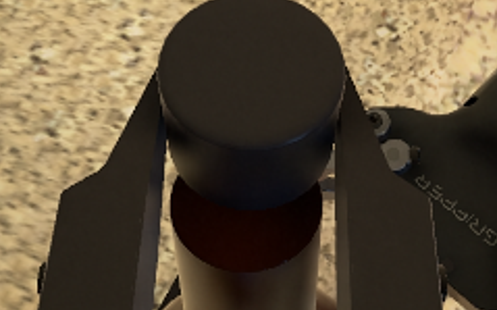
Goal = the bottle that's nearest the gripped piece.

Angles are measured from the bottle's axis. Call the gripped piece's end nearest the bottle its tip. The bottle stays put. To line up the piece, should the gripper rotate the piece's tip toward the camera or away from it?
Rotate the tip 4.8° toward the camera.
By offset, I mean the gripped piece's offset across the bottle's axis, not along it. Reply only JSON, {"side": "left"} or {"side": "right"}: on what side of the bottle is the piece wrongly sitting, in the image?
{"side": "right"}
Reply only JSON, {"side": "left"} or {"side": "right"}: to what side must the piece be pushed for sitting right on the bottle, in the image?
{"side": "left"}
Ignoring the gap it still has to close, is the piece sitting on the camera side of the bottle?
No
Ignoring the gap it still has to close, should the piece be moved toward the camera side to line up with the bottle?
Yes
